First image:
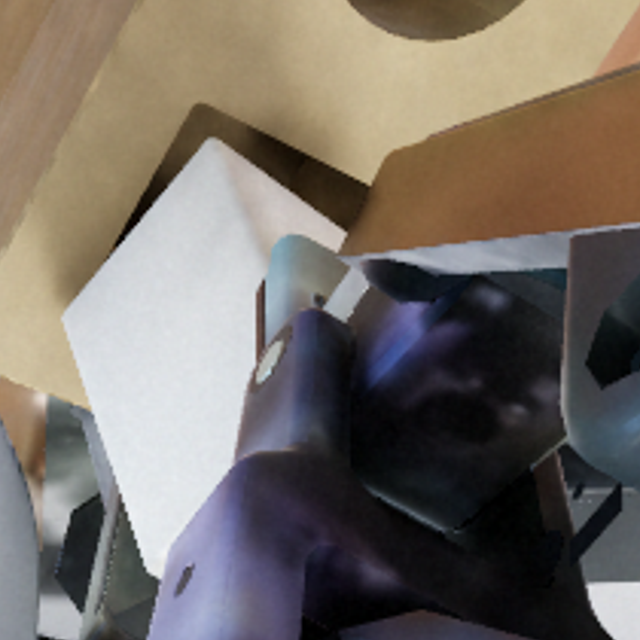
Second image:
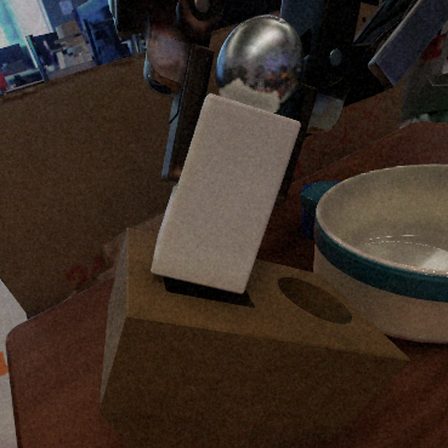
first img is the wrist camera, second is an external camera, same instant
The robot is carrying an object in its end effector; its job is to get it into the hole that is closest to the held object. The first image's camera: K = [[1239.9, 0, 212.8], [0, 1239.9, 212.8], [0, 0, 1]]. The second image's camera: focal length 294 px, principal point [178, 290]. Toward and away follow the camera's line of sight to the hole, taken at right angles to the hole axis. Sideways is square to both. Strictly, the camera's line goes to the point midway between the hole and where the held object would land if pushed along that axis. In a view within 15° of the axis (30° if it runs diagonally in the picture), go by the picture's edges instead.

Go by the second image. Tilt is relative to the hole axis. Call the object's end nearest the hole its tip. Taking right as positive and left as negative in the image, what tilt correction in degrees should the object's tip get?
-3°

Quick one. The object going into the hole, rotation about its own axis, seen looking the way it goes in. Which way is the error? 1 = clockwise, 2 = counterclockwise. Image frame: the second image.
1

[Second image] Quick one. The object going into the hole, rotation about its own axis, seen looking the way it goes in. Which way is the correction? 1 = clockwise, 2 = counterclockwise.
2

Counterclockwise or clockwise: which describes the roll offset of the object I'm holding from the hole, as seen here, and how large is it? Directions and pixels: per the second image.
Clockwise, 9°.

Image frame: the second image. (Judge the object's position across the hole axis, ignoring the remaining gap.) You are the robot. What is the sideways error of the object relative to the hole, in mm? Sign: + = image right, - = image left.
-5 mm

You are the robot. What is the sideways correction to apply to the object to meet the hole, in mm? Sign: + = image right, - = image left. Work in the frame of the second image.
+5 mm

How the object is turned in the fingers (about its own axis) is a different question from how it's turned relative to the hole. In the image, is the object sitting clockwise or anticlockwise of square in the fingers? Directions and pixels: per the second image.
clockwise

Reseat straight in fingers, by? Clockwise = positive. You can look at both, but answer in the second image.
-8°
